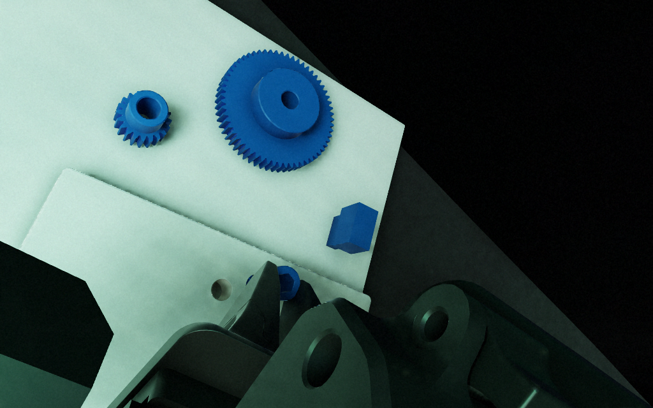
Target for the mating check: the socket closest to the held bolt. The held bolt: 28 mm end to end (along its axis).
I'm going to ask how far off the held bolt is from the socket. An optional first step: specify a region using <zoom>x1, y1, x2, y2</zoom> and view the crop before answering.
<zoom>190, 240, 300, 350</zoom>
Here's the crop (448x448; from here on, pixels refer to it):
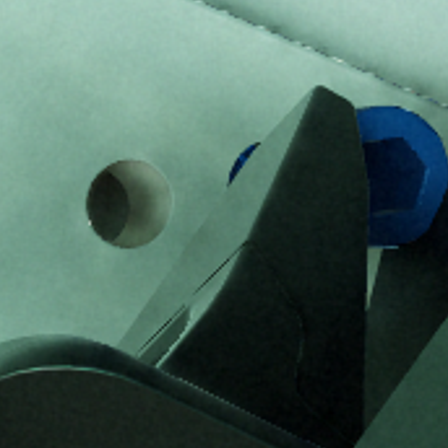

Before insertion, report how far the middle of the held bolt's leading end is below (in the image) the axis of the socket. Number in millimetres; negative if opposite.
0

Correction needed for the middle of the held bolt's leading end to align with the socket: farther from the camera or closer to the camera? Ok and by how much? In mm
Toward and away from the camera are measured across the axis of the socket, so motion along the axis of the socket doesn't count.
closer, 10 mm

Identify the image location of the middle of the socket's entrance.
(130, 203)

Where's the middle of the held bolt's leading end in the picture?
(263, 182)

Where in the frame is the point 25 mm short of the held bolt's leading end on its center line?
(373, 176)

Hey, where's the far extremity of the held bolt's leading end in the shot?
(300, 177)

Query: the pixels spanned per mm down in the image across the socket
9.6

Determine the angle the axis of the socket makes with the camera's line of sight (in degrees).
18 degrees

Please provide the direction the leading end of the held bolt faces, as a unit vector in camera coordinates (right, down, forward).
[-0.52, 0.16, 0.84]

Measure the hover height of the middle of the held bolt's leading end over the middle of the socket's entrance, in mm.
13 mm

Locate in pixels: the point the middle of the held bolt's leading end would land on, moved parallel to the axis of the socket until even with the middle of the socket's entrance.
(219, 187)

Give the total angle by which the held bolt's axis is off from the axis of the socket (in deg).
2 degrees
